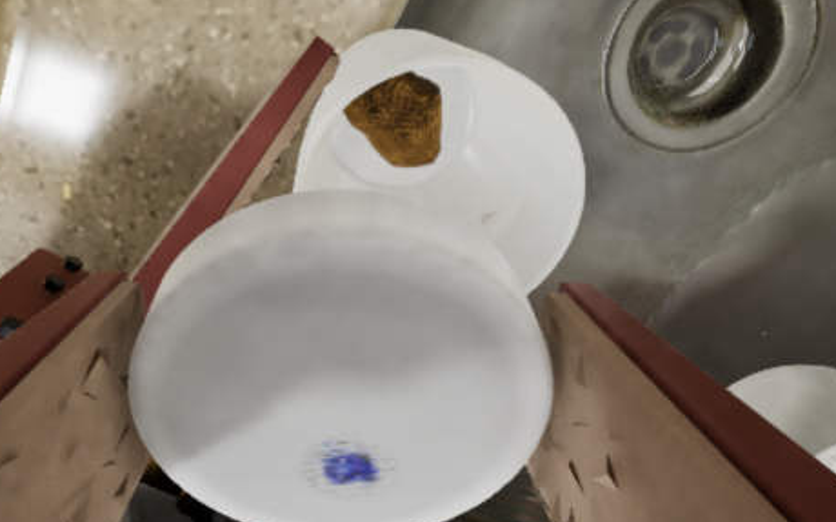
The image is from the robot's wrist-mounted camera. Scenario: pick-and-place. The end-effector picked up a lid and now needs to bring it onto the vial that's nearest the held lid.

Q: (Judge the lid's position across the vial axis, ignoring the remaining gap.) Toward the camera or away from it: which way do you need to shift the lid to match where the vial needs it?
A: Toward
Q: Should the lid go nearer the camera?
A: Yes
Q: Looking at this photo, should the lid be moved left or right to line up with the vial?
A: It should be moved right.
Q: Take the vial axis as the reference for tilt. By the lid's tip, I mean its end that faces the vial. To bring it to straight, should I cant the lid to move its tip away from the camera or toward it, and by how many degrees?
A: Tip away from the camera, 3.7°
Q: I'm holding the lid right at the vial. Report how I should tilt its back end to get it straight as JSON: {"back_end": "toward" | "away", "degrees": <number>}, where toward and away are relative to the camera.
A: {"back_end": "toward", "degrees": 3.7}
